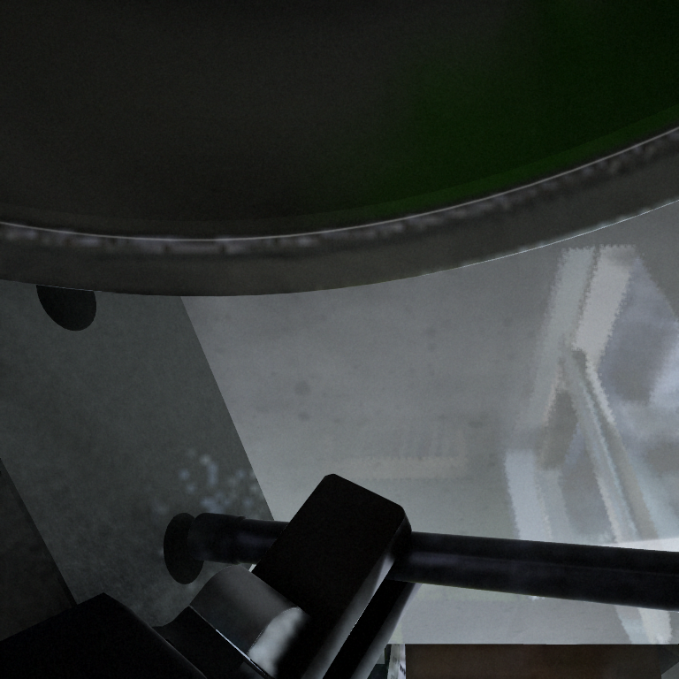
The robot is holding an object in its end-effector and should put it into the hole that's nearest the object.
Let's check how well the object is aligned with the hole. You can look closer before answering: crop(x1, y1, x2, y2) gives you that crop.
crop(90, 420, 280, 610)
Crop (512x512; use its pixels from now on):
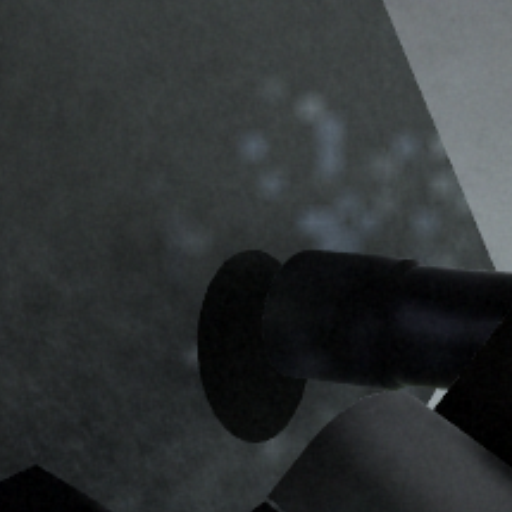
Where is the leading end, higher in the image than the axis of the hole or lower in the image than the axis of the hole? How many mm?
2.0 mm higher
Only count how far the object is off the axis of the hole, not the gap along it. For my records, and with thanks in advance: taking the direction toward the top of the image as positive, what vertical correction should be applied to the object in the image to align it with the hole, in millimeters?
-2.0 mm
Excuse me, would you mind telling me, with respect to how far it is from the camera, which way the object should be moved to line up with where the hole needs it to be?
Nearer the camera
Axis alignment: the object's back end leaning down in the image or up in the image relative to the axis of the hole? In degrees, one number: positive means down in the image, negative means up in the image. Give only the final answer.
13
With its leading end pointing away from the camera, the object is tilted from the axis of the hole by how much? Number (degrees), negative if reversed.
1
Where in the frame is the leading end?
(297, 311)
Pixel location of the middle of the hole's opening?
(256, 343)
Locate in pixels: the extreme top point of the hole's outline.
(248, 249)
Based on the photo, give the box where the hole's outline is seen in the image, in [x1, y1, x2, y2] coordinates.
[197, 249, 309, 443]
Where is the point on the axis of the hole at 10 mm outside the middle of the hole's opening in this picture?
(353, 326)
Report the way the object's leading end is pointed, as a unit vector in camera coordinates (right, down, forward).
[-0.93, 0.04, 0.37]
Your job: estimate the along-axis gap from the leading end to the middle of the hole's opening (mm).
2.9
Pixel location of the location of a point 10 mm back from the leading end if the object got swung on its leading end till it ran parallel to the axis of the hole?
(394, 293)
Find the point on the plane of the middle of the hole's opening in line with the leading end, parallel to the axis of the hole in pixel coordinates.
(270, 316)
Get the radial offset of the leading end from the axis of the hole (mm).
3.1
